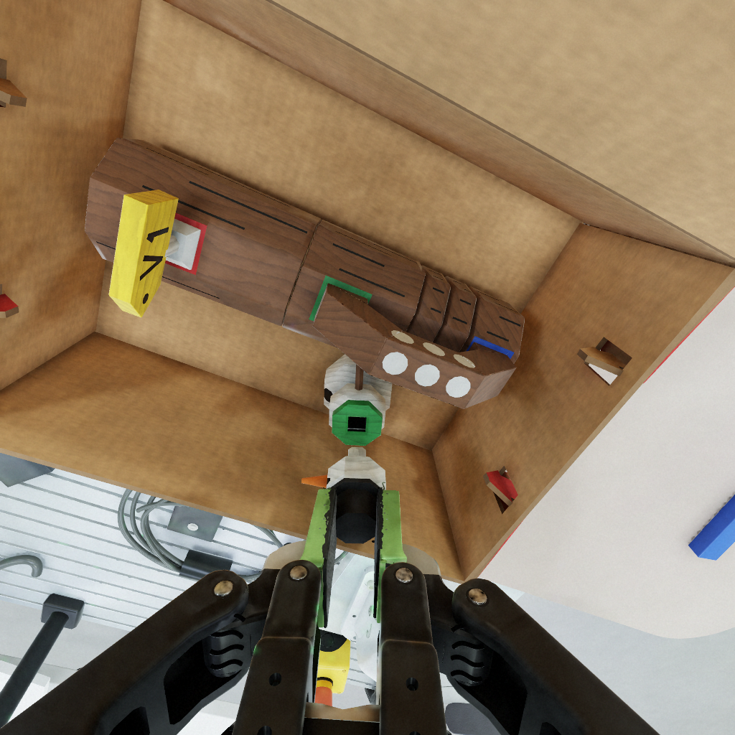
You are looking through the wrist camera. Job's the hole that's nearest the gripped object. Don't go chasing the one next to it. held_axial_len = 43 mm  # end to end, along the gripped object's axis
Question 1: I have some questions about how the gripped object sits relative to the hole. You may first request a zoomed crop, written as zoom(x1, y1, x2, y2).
zoom(300, 390, 420, 510)
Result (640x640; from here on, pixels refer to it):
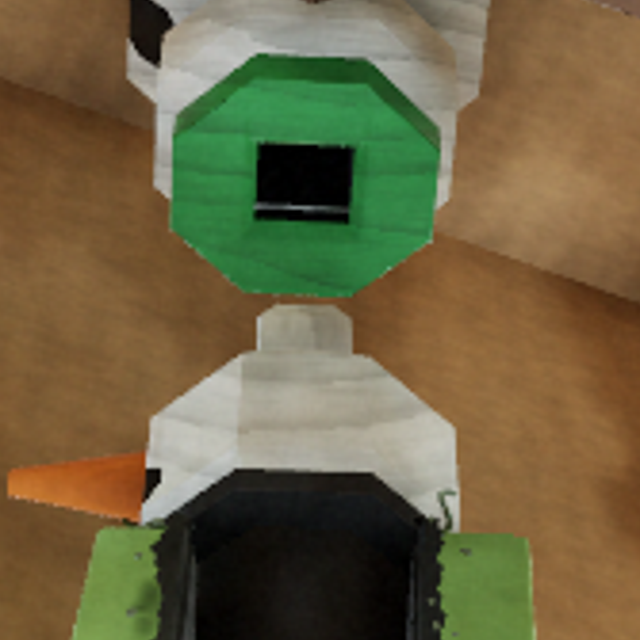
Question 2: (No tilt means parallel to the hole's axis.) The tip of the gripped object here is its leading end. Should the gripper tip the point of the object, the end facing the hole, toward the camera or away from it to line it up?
Away from it
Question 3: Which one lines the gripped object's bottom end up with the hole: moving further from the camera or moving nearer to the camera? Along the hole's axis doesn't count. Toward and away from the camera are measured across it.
Nearer
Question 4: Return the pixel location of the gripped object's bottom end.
[304, 327]
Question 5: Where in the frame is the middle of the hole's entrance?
[304, 191]
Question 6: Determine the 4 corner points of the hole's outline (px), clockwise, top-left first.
[251, 143], [362, 149], [355, 238], [246, 233]
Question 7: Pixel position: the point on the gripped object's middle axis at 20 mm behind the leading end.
[300, 496]
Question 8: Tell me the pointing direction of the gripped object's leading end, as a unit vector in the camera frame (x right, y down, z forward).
[-0.01, -0.49, 0.87]
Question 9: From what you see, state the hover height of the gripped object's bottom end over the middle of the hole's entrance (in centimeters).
1.68 cm
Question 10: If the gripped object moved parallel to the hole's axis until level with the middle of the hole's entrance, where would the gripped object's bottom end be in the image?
[306, 213]
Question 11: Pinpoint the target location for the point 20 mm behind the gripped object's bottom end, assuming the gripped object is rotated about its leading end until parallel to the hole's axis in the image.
[301, 491]
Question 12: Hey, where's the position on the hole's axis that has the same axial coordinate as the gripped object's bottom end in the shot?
[301, 305]
